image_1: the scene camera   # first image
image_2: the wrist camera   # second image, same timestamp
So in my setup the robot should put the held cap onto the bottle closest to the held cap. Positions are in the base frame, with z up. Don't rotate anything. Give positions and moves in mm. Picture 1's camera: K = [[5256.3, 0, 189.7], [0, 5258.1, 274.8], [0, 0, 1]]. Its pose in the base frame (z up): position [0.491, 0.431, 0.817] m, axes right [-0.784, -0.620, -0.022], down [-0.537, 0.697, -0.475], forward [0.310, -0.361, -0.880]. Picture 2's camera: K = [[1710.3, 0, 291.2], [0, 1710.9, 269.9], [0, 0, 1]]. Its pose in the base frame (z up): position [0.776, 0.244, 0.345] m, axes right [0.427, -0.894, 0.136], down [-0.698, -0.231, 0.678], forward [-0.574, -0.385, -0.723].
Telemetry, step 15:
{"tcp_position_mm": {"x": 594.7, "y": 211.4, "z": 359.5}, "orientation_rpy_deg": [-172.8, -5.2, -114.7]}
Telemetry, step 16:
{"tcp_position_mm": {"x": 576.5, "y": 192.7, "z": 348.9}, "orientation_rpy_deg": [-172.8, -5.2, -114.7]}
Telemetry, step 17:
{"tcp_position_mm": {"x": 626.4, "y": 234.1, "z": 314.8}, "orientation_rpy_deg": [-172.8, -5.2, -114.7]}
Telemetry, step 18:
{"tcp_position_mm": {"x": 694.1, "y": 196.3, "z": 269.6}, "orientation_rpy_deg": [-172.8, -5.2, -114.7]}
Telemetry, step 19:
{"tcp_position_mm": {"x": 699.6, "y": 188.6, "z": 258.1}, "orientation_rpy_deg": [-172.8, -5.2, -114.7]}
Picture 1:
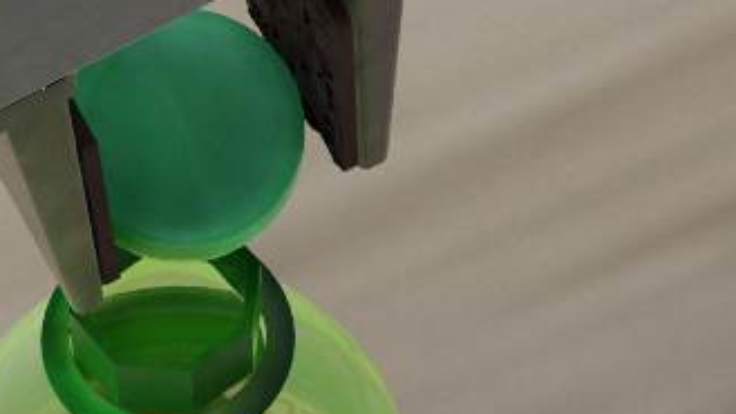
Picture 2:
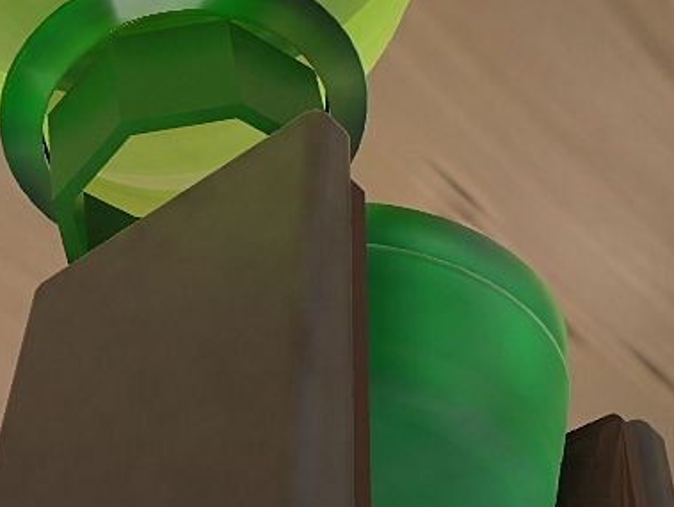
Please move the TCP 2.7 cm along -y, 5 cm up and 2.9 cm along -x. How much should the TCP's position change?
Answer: {"x": -29.0, "y": -27.0, "z": 50.0}
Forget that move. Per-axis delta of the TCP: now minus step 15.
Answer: {"x": 104.9, "y": -22.8, "z": -101.4}
